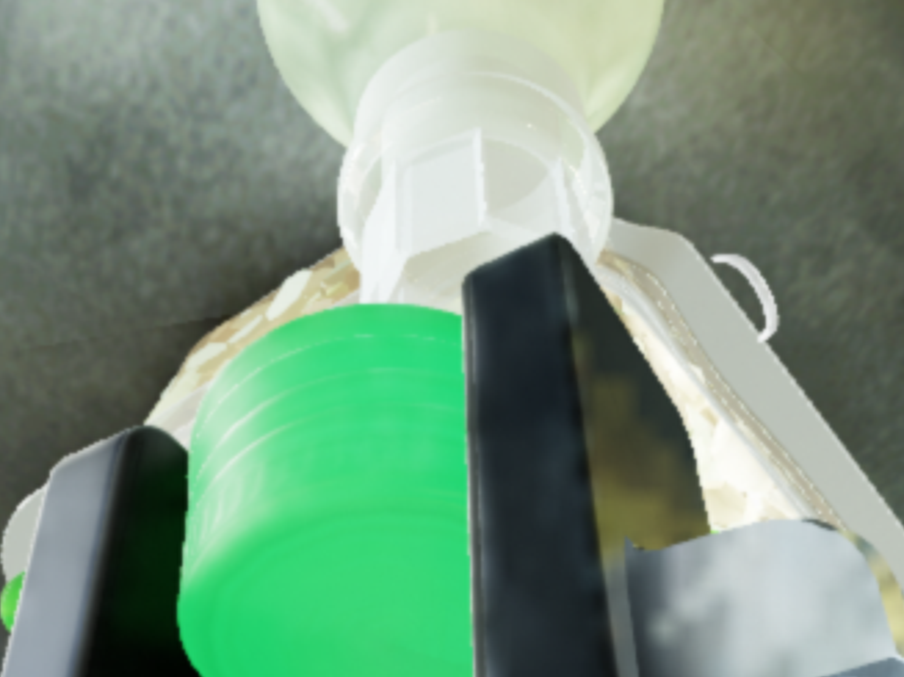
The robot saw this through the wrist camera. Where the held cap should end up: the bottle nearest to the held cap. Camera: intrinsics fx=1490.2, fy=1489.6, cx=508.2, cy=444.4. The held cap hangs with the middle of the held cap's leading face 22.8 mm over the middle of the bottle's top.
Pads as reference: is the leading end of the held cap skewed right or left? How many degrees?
1° left

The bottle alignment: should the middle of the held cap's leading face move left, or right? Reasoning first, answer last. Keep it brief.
Leading end at [382, 437], bottle at [482, 319]
Gap along the axis ≈ 22.8 mm
Pushed straight on, it lands at [386, 253]
Its miss has a component of 94.7 px left
Scale that way ≈ 12.26 px/mm
Offset = 94.7 / 12.26 = 7.7 mm
=> Right

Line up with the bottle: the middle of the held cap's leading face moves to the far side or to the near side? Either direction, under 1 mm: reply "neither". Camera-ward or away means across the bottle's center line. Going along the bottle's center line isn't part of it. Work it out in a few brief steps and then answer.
Leading end at [382, 437], bottle at [482, 319]
Gap along the axis ≈ 22.8 mm
Pushed straight on, it lands at [386, 253]
Its miss has a component of 67.6 px to the near side
Scale that way ≈ 10.16 px/mm
Offset = 67.6 / 10.16 = 6.7 mm
=> Far side

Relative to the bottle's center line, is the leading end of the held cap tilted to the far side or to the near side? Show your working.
Leading end at [382, 437]
10 mm back along its center line: [385, 541]
If it were straight, that would be at [380, 538]
The difference has a component of 3.5 px to the far side
At about 11.37 px/mm, that's 3.5 / 11.37 = 0.3 mm
Its tail end leans asin(0.3 / 10) = 2° that way, so its leading end points to the near side
=> Near side

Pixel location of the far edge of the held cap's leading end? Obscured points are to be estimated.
[389, 563]

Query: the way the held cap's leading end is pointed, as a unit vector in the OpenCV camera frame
[-0.08, -0.67, 0.74]

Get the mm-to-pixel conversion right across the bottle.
12.0
